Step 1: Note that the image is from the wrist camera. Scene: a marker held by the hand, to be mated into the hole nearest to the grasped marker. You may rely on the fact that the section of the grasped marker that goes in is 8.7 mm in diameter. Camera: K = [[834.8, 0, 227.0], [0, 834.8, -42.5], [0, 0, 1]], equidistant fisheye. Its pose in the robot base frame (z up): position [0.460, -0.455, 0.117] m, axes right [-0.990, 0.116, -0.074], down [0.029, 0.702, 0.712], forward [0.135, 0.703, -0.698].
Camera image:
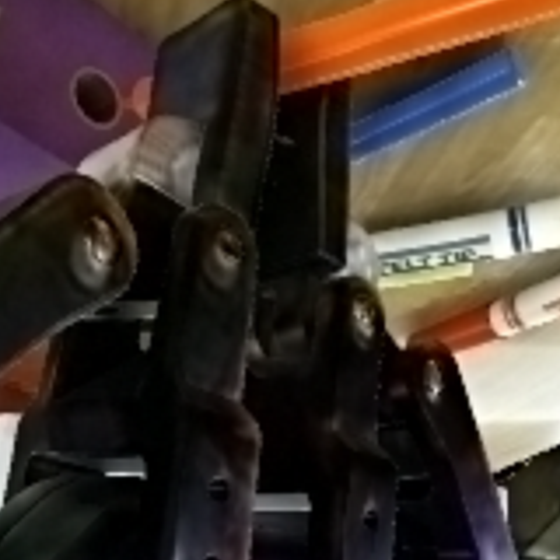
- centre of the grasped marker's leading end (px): x=122, y=106
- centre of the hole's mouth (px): x=96, y=97
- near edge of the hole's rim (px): x=78, y=106
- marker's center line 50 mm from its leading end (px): x=301, y=55
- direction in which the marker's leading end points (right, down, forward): [-0.65, 0.29, 0.70]
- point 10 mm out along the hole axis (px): x=129, y=80
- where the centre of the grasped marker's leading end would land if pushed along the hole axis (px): x=111, y=112

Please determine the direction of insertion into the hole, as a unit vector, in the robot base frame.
[0.81, 0.59, 0.00]

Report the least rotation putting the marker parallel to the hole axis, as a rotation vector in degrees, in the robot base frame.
[8, -11, -4]

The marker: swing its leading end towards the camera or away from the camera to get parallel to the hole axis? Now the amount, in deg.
towards, 13 degrees

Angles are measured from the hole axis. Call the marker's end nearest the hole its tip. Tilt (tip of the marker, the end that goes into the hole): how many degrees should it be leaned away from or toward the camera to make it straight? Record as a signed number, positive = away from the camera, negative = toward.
-13°

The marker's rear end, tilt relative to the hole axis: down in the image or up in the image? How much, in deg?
down, 6 degrees

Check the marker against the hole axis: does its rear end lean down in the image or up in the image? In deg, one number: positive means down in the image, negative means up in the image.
6

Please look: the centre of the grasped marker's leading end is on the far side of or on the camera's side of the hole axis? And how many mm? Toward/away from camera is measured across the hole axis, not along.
far side, 2.0 mm

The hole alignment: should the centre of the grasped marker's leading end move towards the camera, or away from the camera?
towards
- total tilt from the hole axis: 14 degrees
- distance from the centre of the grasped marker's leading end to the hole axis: 4.4 mm
